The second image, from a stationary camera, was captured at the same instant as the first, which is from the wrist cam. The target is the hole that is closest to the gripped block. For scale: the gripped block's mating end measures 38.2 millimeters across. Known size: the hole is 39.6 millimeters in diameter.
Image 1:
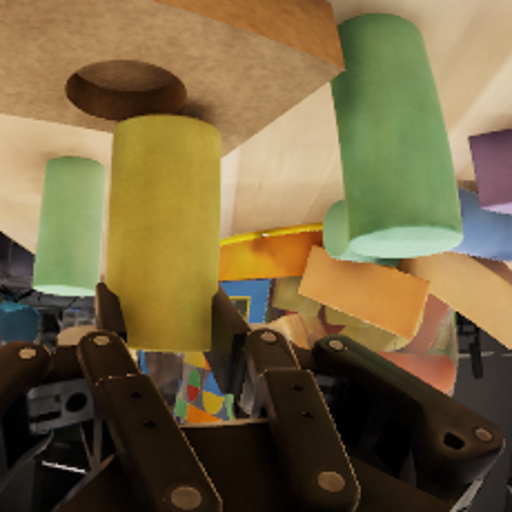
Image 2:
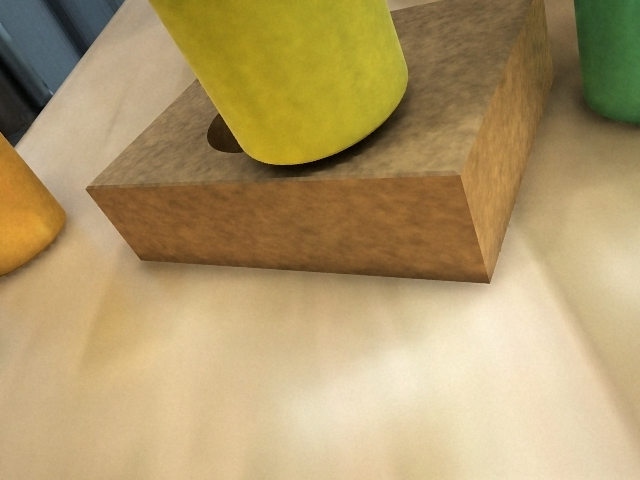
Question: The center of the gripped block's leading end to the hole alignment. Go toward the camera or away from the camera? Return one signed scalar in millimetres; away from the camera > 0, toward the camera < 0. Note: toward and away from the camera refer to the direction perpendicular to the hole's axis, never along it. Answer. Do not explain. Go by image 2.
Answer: 20.5
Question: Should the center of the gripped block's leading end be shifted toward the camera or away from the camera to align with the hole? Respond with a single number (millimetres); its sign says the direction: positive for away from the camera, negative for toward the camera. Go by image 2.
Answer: 20.5
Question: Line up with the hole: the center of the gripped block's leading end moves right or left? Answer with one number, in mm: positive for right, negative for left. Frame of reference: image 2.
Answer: -8.5
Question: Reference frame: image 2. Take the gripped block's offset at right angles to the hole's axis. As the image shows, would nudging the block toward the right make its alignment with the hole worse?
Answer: Yes
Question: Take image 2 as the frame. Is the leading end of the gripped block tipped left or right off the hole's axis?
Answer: right
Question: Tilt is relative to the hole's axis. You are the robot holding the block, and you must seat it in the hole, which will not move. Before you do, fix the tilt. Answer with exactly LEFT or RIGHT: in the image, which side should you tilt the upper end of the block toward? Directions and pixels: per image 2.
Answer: RIGHT
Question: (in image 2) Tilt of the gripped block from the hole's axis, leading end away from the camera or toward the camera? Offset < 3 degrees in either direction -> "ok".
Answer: away
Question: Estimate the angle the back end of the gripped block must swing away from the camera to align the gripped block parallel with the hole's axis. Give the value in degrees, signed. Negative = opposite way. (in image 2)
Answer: 7
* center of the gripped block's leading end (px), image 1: (167, 132)
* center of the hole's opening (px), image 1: (125, 94)
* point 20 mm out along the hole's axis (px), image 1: (123, 149)
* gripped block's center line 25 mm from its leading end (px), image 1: (164, 202)
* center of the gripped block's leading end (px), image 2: (320, 103)
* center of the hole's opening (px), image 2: (279, 104)
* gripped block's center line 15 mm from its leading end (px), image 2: (291, 41)
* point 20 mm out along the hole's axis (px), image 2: (243, 27)
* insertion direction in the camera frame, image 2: [0.36, 0.72, 0.59]
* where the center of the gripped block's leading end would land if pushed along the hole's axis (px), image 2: (328, 123)
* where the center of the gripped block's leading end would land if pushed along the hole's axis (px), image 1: (167, 120)
